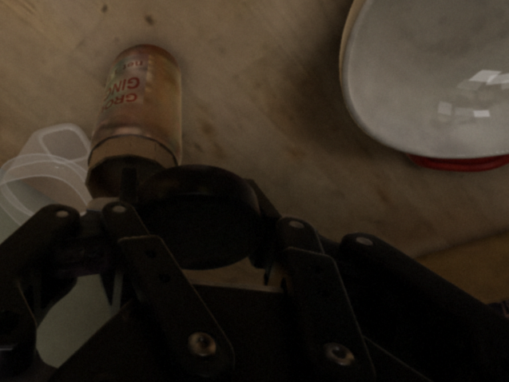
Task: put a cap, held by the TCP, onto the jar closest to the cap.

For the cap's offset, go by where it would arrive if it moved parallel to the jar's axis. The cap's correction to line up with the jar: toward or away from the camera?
Away
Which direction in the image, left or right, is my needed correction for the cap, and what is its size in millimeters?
Left, 26.9 mm
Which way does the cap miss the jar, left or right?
right
